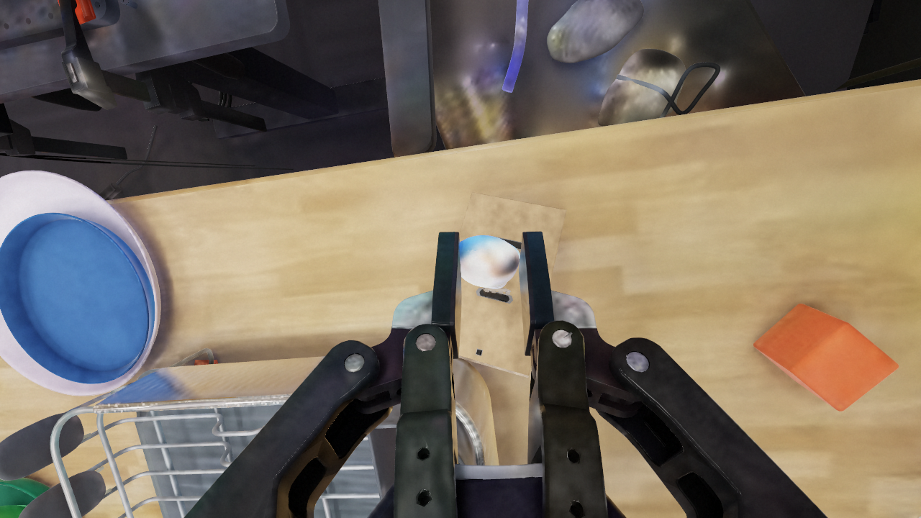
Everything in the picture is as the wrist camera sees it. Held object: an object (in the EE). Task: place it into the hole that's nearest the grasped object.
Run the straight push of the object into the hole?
No. Tilt the object's tail end 8° up in the image, pivoting on its leading end. Roll it 8° clockwise, as seen from its tail end. Shift the object 2.7 mm left. Then guide it straight in.
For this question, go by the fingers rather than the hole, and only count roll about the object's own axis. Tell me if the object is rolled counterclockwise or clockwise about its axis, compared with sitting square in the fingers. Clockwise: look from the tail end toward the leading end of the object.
clockwise
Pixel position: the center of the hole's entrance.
[494, 295]
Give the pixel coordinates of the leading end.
[497, 292]
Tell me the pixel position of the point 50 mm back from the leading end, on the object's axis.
[494, 283]
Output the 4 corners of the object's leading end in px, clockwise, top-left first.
[484, 289], [510, 292], [509, 294], [484, 291]
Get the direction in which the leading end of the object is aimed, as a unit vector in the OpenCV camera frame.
[0.12, 0.18, 0.98]
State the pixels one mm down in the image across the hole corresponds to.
1.4
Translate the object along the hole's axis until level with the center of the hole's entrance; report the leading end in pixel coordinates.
[498, 295]
